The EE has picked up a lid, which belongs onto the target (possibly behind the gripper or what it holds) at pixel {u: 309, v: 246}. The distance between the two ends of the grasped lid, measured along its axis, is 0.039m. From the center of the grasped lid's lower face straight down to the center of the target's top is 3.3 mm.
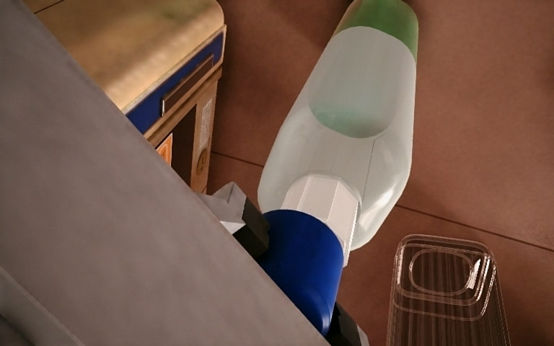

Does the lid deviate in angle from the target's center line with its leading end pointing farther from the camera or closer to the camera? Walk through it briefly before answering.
If it were straight, the lid would be seen about 44° from end-on
It's seen about 41° from end-on
Its tail end leans 44 - 41 = 3° closer to the camera, so its leading end points farther from the camera
=> farther
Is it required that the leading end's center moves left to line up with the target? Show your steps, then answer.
Leading end at (292, 250), target at (309, 246)
Gap along the axis ≈ 3.3 mm
Pushed straight on, it lands at (295, 243)
Its miss has a component of 14.2 px left
Scale that way ≈ 3.51 px/mm
Offset = 14.2 / 3.51 = 4.0 mm
=> no
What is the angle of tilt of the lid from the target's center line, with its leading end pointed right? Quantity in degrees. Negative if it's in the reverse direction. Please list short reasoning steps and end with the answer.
Leading end at (292, 250)
10 mm back along its center line: (284, 274)
If it were straight, that would be at (284, 275)
The difference has a component of 0.6 px left
At about 3.8 px/mm, that's 0.6 / 3.8 = 0.2 mm
Its tail end leans asin(0.2 / 10) = 1° that way, so its leading end points right
=> 1
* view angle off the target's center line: 43°
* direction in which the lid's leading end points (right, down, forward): [0.26, -0.49, 0.83]
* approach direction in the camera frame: [0.26, -0.53, 0.81]
